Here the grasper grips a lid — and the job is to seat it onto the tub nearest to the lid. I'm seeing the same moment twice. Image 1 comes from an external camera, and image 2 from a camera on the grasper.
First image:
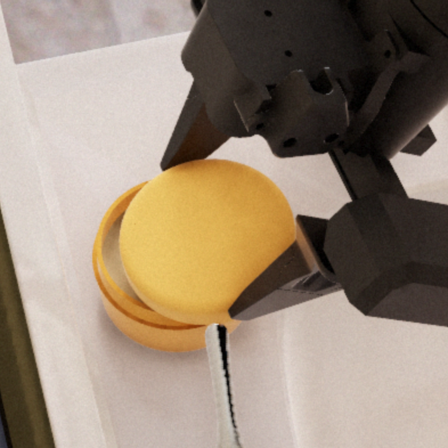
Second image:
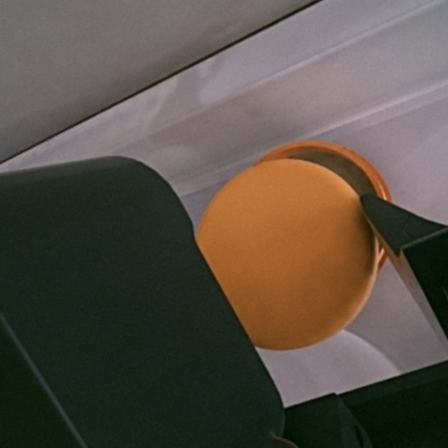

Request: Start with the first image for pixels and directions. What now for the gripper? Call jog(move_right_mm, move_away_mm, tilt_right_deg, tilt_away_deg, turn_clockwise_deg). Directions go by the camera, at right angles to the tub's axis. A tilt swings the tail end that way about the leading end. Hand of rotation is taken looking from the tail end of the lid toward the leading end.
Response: jog(-13.8, 5.9, 7, 1, 0)
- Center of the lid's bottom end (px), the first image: [209, 247]
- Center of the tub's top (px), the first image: [176, 244]
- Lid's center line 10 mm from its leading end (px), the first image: [206, 235]
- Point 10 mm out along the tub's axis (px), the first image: [176, 231]
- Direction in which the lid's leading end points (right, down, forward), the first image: [0.13, 0.48, 0.87]
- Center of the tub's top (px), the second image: [302, 220]
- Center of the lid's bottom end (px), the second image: [284, 254]
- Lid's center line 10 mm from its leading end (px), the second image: [275, 250]
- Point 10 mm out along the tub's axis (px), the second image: [294, 218]
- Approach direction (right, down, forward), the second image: [0.41, 0.07, 0.91]
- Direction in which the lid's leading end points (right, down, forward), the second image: [0.43, 0.19, 0.88]
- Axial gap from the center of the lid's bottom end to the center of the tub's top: 7.1 mm
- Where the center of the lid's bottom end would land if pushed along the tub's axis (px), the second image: [290, 254]
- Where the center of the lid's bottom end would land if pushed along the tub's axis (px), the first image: [209, 255]
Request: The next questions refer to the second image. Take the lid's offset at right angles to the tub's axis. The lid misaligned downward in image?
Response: Yes
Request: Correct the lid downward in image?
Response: No
